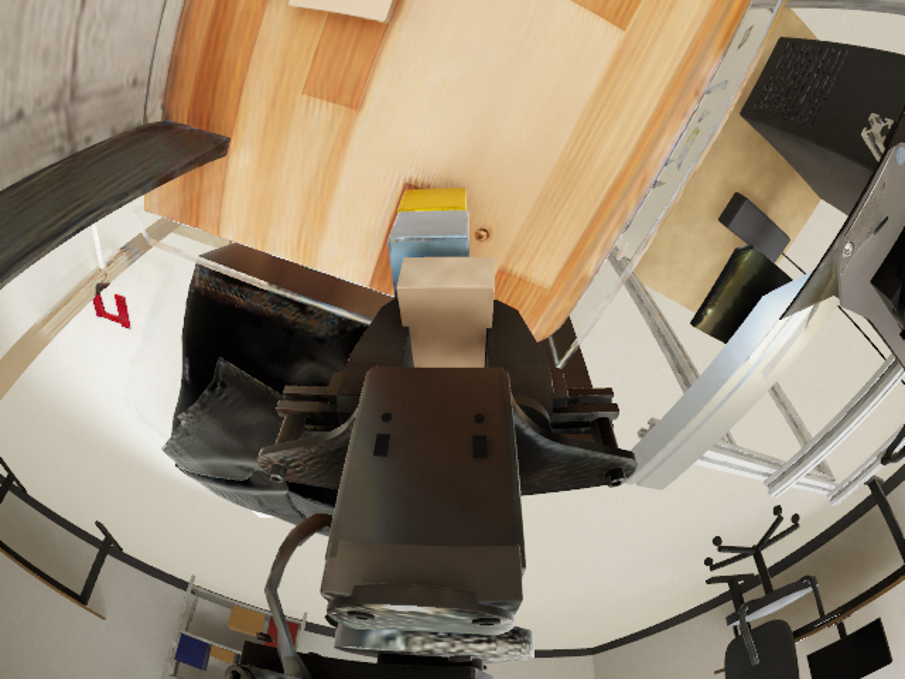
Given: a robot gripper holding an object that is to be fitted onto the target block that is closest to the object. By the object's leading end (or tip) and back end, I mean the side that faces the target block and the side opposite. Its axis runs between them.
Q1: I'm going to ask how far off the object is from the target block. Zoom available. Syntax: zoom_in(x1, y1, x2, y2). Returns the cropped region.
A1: zoom_in(320, 170, 590, 440)
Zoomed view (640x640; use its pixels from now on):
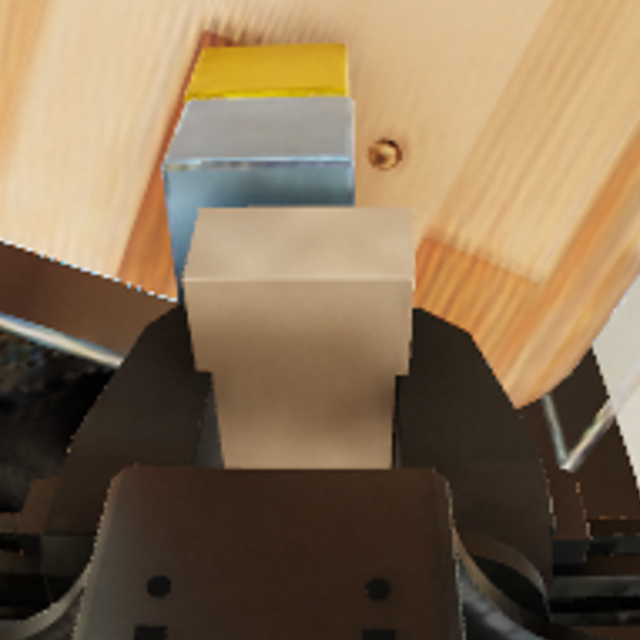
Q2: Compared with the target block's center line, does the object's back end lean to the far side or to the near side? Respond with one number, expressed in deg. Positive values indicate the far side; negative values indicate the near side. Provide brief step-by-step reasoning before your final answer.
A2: Leading end at (311, 359)
10 mm back along its center line: (309, 408)
If it were straight, that would be at (309, 398)
The difference has a component of 10.0 px to the far side
At about 5.35 px/mm, that's 10.0 / 5.35 = 1.9 mm
Its back end leans asin(1.9 / 10) = 11° that way, so its leading end points to the near side
=> 11
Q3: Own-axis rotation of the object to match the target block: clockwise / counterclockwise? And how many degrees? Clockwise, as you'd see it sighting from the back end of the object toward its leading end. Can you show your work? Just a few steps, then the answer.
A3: Across its leading end, its midline runs from (218, 359) to (405, 360)
Matched to the target block, that would run from (219, 360) to (405, 359)
So it's rolled about 1° clockwise
=> 1° counterclockwise
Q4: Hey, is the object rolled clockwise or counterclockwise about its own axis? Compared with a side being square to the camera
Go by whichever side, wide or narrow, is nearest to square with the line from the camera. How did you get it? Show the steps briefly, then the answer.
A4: Across its leading end, its midline runs from (218, 359) to (405, 360)
Square to the camera, that would run from (218, 355) to (405, 364)
So it's rolled about 3° counterclockwise
=> Counterclockwise
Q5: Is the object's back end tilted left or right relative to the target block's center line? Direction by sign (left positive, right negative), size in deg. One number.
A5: -1
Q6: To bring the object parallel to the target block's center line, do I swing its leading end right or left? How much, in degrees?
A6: 1° right
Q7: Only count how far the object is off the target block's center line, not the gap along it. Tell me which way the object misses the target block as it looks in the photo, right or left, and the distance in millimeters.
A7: Right, 7.3 millimeters
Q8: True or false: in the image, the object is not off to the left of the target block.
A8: True
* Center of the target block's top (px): (267, 331)
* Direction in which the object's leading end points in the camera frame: [0.03, -0.75, 0.66]
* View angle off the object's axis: 46°
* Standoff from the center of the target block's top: 7.0 mm
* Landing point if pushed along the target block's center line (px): (313, 334)
